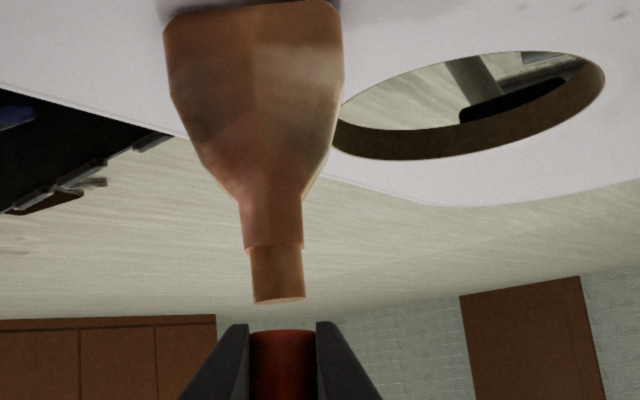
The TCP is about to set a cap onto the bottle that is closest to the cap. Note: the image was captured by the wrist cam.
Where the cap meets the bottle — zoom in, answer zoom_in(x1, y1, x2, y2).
zoom_in(190, 240, 350, 400)
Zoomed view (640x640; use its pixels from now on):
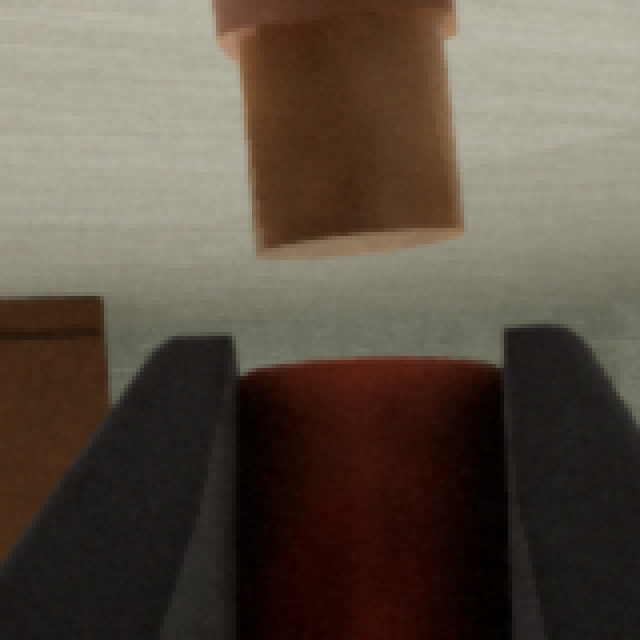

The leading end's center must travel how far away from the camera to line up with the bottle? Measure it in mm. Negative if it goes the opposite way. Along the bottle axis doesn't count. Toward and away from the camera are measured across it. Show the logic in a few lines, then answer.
Leading end at (371, 369), bottle at (361, 244)
Gap along the axis ≈ 5.4 mm
Pushed straight on, it lands at (359, 244)
Its miss has a component of 0.6 px towards the camera
Scale that way ≈ 2.25 px/mm
Offset = 0.6 / 2.25 = 0.3 mm
=> +0.3

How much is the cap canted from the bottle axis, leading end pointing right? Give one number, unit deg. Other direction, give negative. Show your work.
Leading end at (371, 369)
10 mm back along its center line: (375, 609)
If it were straight, that would be at (395, 607)
The difference has a component of 19.9 px left
At about 23.66 px/mm, that's 19.9 / 23.66 = 0.8 mm
Its back end leans asin(0.8 / 10) = 5° that way, so its leading end points right
=> +5

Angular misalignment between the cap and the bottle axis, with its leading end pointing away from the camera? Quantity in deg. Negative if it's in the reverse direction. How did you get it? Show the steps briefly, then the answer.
If it were straight, the cap would be seen about 87° from end-on
It's seen about 84° from end-on
Its back end leans 87 - 84 = 3° towards the camera, so its leading end points away from the camera
=> +3
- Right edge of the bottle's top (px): (466, 232)
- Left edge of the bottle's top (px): (254, 256)
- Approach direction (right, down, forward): [-0.11, -0.96, 0.25]
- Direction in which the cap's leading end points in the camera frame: [-0.03, -0.95, 0.30]
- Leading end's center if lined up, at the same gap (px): (373, 369)
